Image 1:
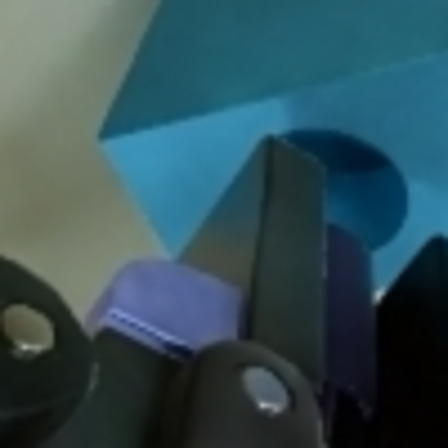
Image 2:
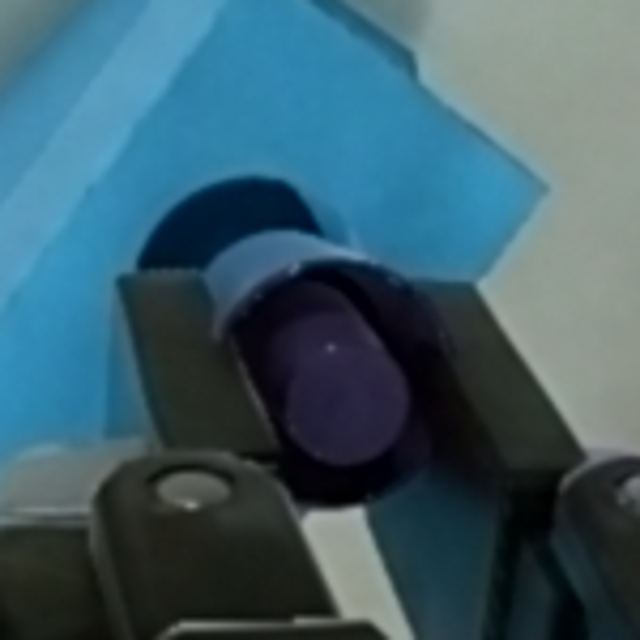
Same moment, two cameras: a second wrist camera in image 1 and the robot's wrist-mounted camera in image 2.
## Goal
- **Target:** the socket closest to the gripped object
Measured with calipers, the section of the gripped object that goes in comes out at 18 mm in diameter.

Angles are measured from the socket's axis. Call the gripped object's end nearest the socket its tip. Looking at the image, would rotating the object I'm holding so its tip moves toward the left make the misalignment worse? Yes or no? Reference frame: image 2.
No
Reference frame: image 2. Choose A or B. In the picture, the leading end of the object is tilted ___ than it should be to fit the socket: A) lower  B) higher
B
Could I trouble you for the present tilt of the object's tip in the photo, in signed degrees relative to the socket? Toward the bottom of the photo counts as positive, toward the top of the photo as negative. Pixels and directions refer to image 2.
-2°
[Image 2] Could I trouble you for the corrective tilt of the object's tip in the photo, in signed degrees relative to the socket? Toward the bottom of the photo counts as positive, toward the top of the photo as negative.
+2°
